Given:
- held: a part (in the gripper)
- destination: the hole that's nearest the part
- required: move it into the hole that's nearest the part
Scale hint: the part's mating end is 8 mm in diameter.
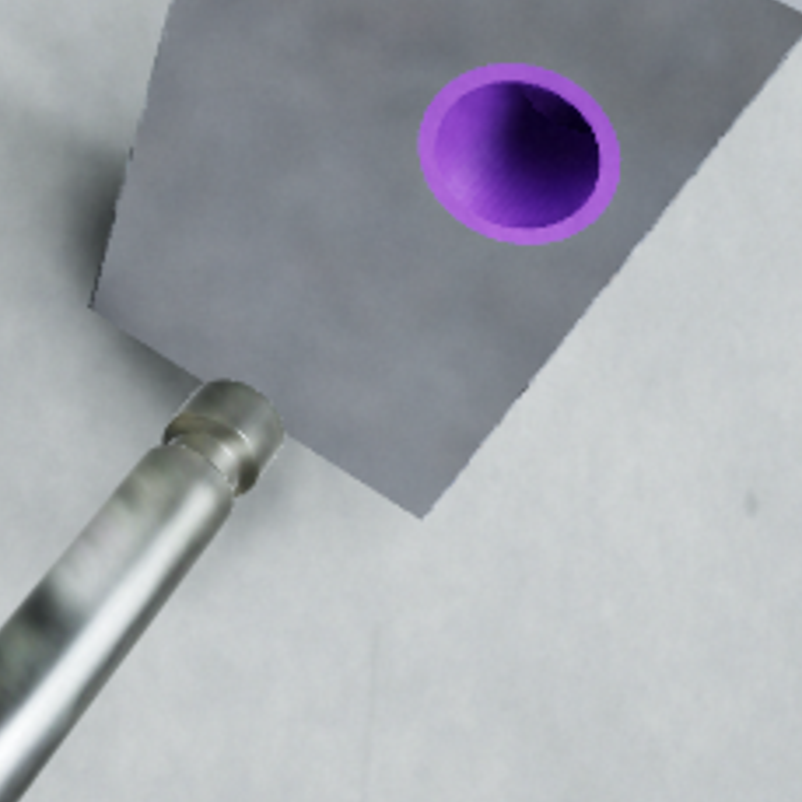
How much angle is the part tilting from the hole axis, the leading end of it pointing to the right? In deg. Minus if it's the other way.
-2
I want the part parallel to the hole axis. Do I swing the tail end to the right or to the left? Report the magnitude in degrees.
Left, 2 degrees
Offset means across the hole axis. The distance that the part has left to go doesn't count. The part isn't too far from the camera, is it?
Yes, it is.
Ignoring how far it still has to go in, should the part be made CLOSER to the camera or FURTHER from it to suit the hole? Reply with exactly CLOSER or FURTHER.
CLOSER
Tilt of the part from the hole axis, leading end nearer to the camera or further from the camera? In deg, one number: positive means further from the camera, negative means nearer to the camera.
6
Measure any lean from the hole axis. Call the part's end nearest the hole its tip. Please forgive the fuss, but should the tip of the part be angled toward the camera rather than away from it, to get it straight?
Yes
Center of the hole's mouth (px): (514, 158)
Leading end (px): (238, 419)
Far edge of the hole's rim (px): (469, 210)
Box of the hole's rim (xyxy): [435, 81, 600, 229]
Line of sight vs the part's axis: 46 degrees
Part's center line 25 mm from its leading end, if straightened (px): (49, 642)
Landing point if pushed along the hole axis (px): (360, 274)
